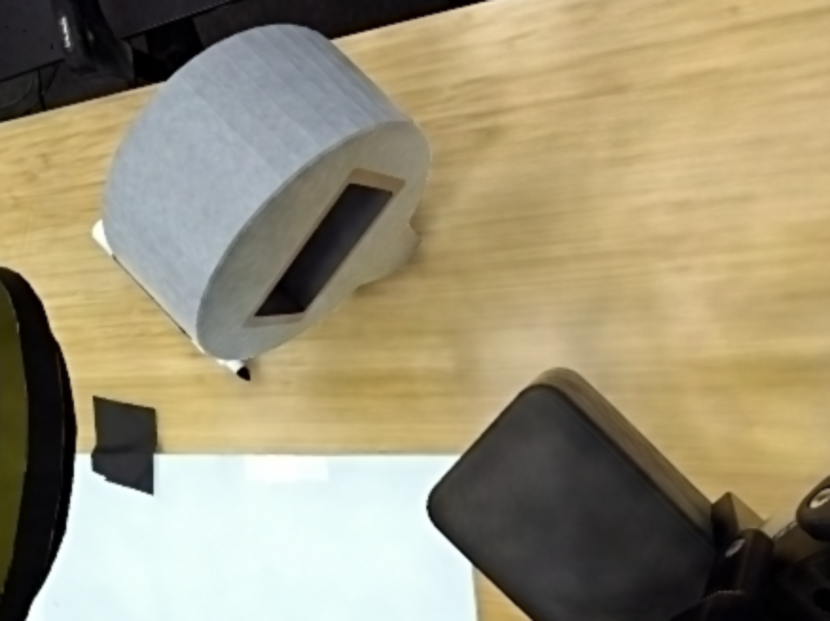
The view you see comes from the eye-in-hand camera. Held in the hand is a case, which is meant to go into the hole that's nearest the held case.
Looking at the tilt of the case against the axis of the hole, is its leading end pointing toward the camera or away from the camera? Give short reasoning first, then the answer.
If it were straight, the case would be seen about 90° from end-on
It's seen about 87° from end-on
Its back end leans 90 - 87 = 3° toward the camera, so its leading end points away from the camera
Answer: Away

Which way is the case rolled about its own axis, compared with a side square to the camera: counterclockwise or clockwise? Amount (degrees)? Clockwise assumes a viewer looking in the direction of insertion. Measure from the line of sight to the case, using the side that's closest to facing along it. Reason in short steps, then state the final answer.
Across its leading end, its midline runs from [437, 480] to [539, 370]
Square to the camera, that would run from [430, 485] to [542, 370]
So it's rolled about 21° counterclockwise
Answer: Counterclockwise, 21°

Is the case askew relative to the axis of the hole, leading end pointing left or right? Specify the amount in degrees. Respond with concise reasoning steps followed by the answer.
Leading end at [485, 428]
50 mm back along its center line: [622, 559]
If it were straight, that would be at [617, 560]
The difference has a component of 4.8 px right
At about 3.75 px/mm, that's 4.8 / 3.75 = 1.3 mm
Its back end leans asin(1.3 / 50) = 1° that way, so its leading end points left
Answer: Left, 1°

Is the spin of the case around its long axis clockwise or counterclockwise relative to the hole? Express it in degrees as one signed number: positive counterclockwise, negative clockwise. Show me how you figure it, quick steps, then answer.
Across its leading end, its midline runs from [437, 480] to [539, 370]
Matched to the hole, that would run from [437, 480] to [539, 370]
So it's rolled about 0°
Answer: 0

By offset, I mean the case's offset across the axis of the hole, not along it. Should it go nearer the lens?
No

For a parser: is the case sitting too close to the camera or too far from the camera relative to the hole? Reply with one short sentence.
It is too close to the camera.
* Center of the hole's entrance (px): [324, 254]
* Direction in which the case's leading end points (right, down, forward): [-0.71, -0.69, 0.16]

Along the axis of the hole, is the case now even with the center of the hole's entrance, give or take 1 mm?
No
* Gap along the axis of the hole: 81.4 mm
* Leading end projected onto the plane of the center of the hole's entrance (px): [287, 228]
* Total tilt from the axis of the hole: 4°
